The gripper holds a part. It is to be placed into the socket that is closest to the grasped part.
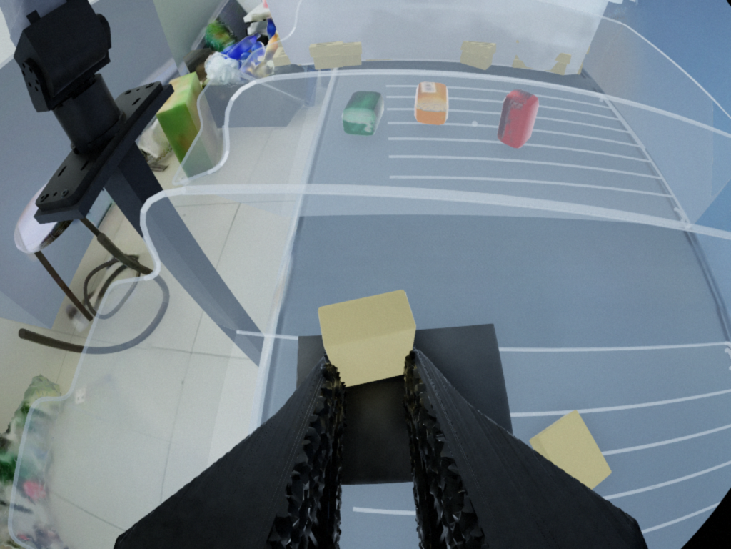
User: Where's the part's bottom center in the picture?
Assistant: [371, 365]

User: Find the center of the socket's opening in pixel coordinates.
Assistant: [373, 363]

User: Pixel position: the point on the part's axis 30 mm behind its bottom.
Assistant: [366, 320]

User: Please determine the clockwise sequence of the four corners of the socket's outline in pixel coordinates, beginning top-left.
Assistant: [337, 346], [408, 342], [411, 380], [337, 384]

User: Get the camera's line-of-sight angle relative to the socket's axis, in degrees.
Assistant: 19 deg

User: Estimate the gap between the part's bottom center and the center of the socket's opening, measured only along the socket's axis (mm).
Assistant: 4.6 mm

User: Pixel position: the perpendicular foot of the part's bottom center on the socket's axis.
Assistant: [373, 358]

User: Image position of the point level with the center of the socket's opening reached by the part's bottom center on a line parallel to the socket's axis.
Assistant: [371, 369]

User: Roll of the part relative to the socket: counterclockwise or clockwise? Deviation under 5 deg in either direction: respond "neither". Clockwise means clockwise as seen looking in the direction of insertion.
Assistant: Counterclockwise

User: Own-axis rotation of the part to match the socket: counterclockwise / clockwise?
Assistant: Clockwise

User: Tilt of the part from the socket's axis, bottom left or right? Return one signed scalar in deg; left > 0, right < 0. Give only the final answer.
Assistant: +1

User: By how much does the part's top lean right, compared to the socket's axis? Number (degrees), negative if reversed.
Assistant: +1

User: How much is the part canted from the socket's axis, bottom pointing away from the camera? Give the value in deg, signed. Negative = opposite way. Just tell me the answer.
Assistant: -1

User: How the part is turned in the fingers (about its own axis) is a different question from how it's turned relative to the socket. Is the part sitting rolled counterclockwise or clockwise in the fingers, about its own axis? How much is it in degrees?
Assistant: Counterclockwise, 11 deg

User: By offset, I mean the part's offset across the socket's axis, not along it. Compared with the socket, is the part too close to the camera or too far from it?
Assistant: Too close

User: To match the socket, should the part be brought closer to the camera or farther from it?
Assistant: Farther

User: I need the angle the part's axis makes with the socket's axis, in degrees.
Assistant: 1 deg
